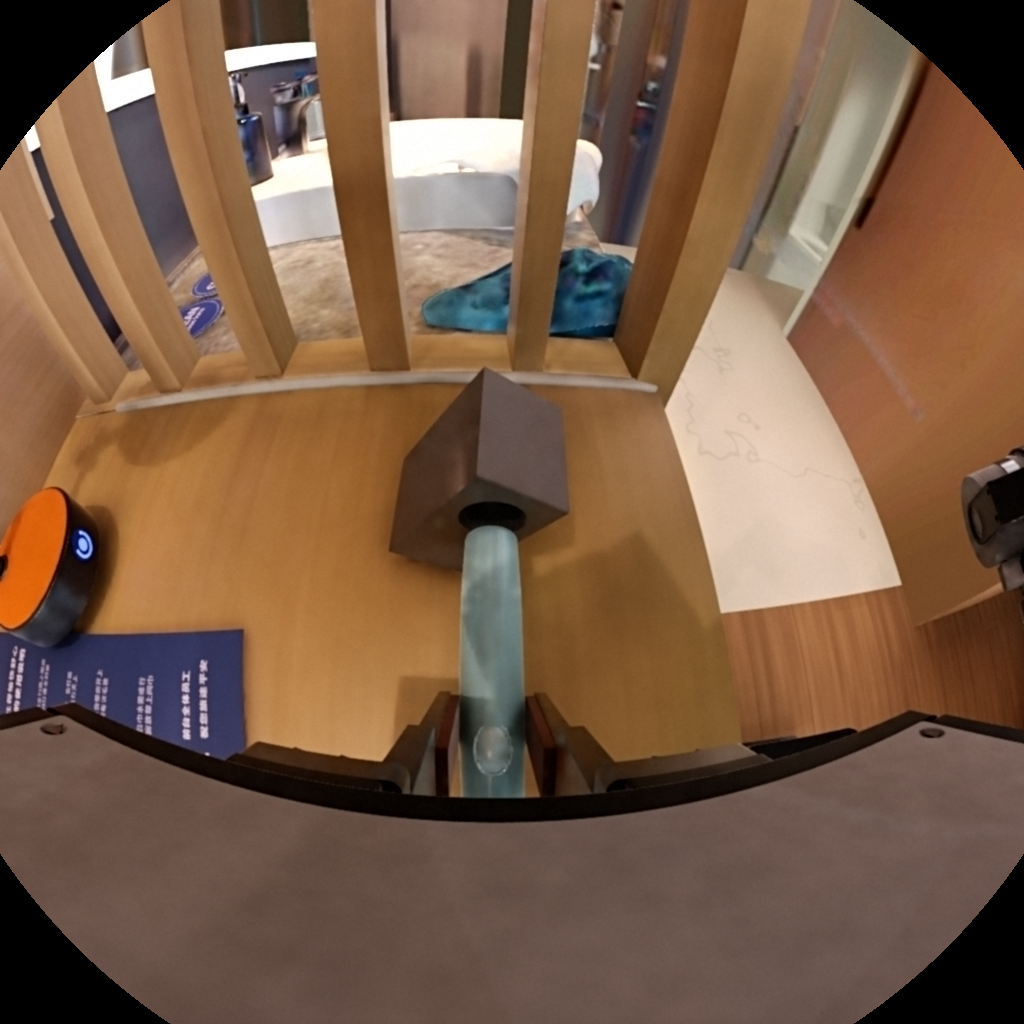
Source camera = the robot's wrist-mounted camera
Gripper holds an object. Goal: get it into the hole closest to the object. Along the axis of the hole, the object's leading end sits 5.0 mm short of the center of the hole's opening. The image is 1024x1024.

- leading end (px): (491, 534)
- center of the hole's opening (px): (492, 519)
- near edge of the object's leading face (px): (491, 523)
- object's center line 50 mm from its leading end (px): (491, 665)
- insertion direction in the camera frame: [0.01, -0.87, 0.49]
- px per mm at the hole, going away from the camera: 1.2
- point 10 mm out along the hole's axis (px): (491, 542)
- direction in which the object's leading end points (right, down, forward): [-0.02, -0.87, 0.49]
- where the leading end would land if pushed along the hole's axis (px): (491, 523)
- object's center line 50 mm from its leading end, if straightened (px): (487, 665)
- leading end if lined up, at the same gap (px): (492, 531)
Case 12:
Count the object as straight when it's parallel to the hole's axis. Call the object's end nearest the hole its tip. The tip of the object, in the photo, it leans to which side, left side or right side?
left
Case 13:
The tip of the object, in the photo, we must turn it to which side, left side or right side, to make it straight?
right
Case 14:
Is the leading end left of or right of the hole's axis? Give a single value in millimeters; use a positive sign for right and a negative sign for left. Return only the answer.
-0.2
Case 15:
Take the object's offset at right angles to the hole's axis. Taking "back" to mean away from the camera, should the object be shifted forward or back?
forward
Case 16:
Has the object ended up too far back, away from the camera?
Yes
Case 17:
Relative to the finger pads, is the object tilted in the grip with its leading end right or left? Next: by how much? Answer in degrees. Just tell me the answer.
left, 1°
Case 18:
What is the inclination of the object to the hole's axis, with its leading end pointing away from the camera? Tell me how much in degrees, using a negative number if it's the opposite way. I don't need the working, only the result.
0
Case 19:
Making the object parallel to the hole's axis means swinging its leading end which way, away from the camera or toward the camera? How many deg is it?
0°
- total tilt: 2°
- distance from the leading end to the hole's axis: 3.1 mm
